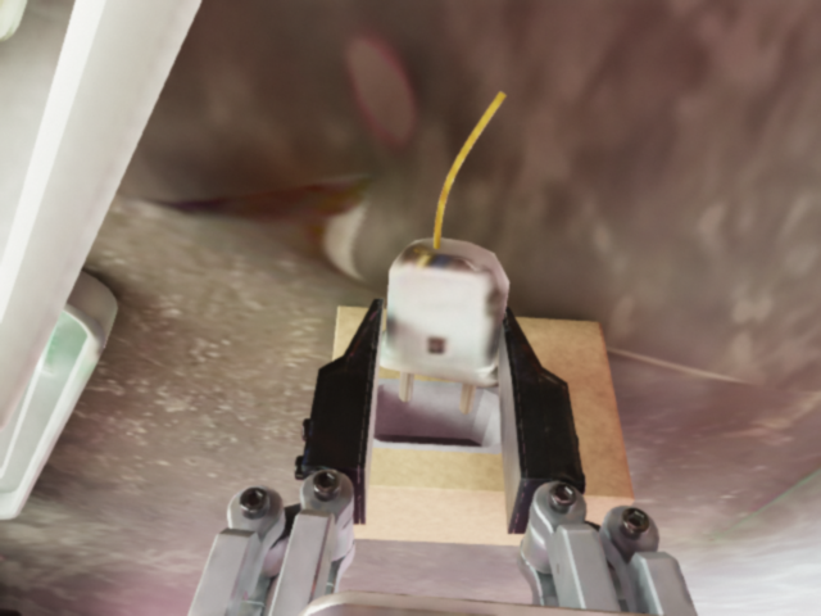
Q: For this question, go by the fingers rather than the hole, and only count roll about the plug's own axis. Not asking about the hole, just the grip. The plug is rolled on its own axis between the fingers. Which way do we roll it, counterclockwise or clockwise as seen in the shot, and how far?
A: Counterclockwise, 11°
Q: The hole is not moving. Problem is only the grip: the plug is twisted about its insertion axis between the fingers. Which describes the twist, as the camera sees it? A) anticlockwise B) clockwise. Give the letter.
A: B
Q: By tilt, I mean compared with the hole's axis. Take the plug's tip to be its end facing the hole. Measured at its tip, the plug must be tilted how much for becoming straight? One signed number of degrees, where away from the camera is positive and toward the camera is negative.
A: +15°
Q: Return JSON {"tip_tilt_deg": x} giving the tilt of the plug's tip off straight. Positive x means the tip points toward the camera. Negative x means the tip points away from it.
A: {"tip_tilt_deg": 15}
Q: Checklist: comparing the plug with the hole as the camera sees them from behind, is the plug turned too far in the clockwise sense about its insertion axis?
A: Yes
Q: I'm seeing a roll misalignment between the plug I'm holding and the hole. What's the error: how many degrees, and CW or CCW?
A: 13° CW
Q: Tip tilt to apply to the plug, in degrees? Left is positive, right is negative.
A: +4°
